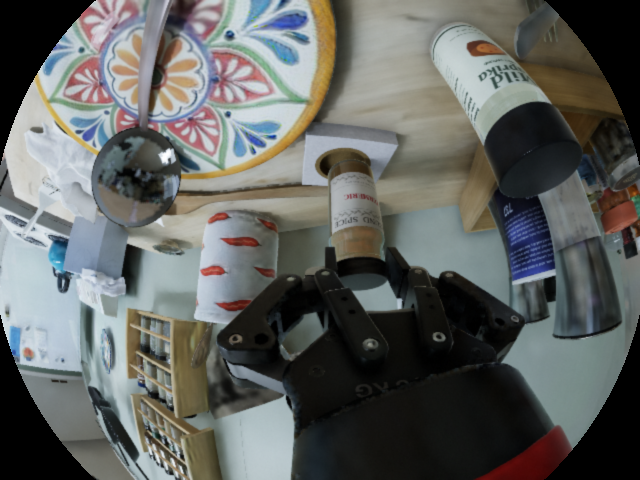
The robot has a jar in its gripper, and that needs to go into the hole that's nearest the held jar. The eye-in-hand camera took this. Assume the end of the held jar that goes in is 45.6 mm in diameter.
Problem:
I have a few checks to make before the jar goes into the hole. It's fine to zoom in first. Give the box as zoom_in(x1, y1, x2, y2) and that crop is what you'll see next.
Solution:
zoom_in(240, 80, 460, 300)
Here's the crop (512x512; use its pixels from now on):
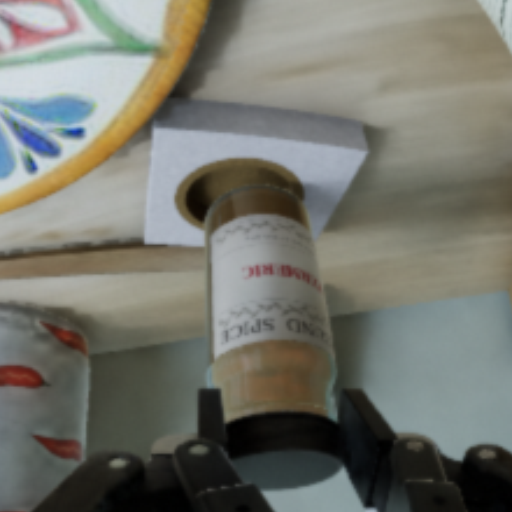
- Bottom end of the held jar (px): [256, 220]
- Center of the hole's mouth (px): [239, 200]
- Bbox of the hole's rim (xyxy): [185, 165, 294, 229]
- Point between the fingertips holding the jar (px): [278, 414]
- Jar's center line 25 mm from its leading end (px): [261, 264]
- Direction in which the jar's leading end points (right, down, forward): [0.01, -0.87, 0.49]
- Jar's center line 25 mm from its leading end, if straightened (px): [260, 270]
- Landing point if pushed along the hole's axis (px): [255, 207]
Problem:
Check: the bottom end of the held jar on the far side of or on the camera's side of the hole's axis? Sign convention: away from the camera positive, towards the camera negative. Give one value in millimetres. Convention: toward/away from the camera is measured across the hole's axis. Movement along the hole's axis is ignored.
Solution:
6
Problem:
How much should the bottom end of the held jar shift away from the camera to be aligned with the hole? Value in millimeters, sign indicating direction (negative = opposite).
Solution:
-6
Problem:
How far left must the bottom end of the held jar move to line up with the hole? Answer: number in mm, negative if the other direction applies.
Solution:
7
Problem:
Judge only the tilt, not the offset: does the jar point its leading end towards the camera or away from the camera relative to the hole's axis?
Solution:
Away
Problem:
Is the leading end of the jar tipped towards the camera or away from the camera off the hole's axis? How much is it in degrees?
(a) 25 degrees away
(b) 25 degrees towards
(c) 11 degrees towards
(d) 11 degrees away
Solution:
d
